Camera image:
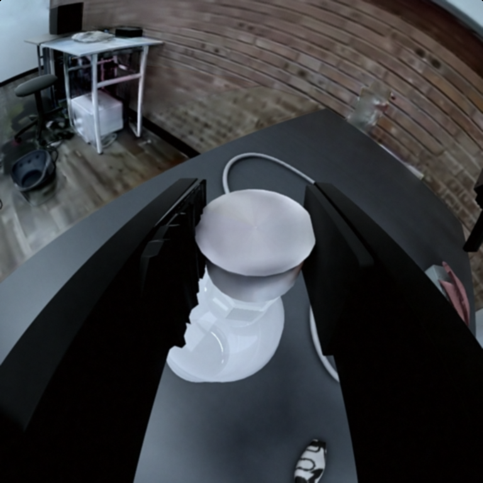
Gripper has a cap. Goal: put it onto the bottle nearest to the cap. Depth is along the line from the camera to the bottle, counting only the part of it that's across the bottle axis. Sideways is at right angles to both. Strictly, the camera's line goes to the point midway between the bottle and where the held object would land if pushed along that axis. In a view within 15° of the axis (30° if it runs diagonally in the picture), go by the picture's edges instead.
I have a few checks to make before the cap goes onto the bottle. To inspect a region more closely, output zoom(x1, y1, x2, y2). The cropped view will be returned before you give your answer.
zoom(190, 200, 340, 350)
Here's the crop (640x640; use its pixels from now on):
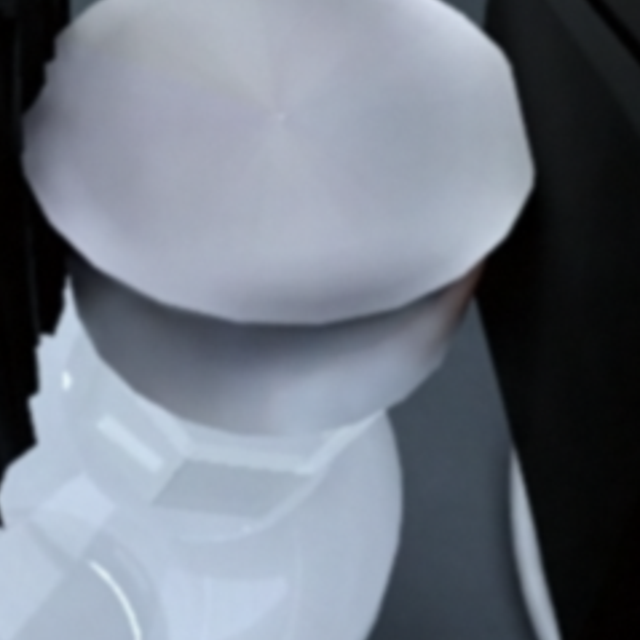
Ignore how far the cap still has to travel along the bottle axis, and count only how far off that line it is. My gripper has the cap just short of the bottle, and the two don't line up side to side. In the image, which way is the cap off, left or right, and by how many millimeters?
Left, 1.8 mm
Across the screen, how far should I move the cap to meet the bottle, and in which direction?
1.8 mm to the right
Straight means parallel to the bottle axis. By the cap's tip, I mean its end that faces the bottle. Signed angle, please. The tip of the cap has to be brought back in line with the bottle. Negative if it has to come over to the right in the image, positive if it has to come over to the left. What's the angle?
17°
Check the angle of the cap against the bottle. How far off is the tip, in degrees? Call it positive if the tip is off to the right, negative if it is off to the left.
+17°
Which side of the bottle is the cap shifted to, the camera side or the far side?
The far side, 2.4 mm.
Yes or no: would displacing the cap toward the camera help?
Yes
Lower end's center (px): (270, 258)
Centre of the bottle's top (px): (254, 324)
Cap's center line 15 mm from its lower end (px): (278, 122)
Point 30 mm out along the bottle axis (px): (407, 97)
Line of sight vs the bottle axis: 32°
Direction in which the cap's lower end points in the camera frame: [0.00, 0.67, 0.74]
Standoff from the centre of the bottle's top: 5.7 mm
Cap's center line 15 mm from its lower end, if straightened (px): (340, 147)
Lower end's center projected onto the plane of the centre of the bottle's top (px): (249, 291)
